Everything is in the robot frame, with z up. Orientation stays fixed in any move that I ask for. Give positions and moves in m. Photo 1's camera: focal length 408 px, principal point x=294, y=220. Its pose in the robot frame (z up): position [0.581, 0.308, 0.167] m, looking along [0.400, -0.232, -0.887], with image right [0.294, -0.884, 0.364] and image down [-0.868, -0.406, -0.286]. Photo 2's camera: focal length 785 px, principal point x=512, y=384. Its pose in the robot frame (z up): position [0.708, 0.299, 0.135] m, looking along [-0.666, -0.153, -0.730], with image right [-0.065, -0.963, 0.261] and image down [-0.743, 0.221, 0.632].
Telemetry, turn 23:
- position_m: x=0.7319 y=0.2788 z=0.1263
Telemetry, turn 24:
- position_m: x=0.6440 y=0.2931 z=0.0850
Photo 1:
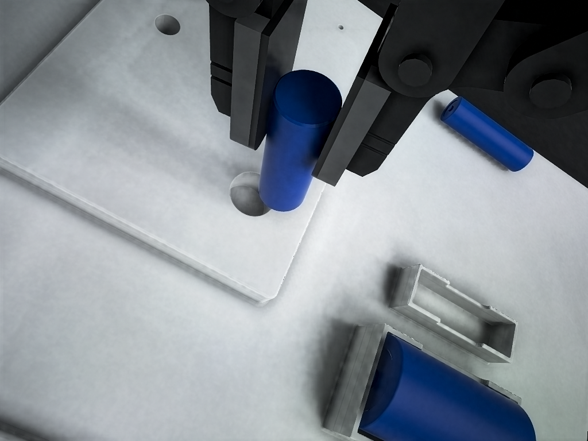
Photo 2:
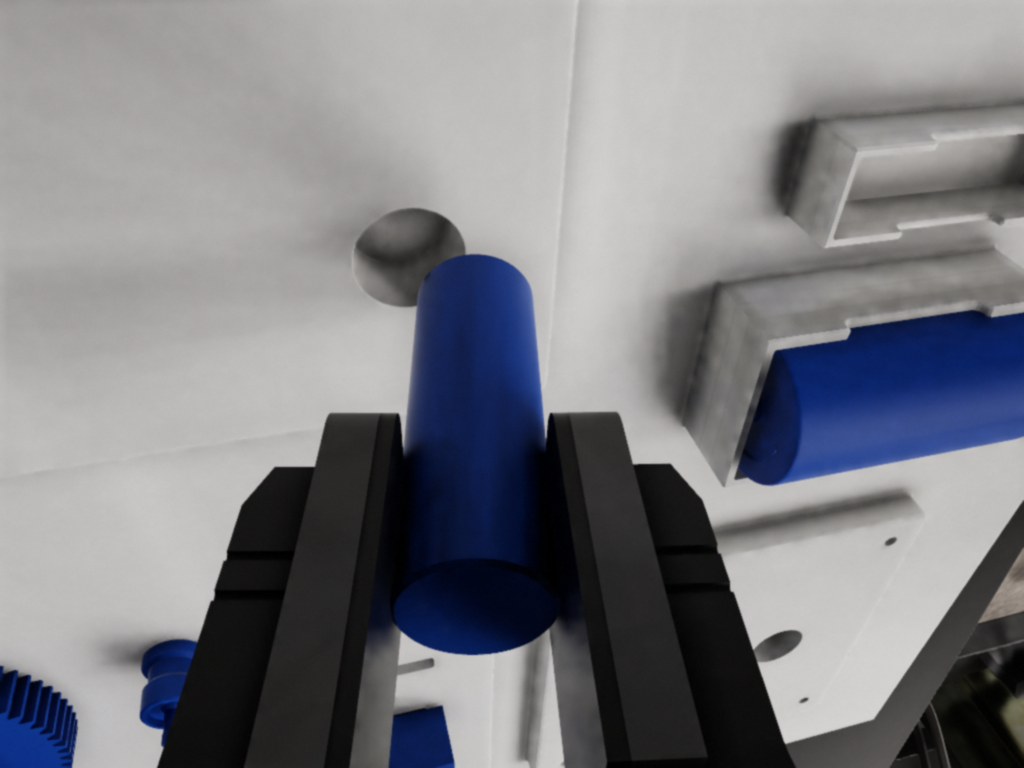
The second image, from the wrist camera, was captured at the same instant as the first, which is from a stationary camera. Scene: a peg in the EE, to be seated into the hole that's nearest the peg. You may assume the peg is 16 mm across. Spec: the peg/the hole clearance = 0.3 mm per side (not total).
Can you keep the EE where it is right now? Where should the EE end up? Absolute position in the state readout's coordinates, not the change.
x=0.6440 y=0.2931 z=0.0850
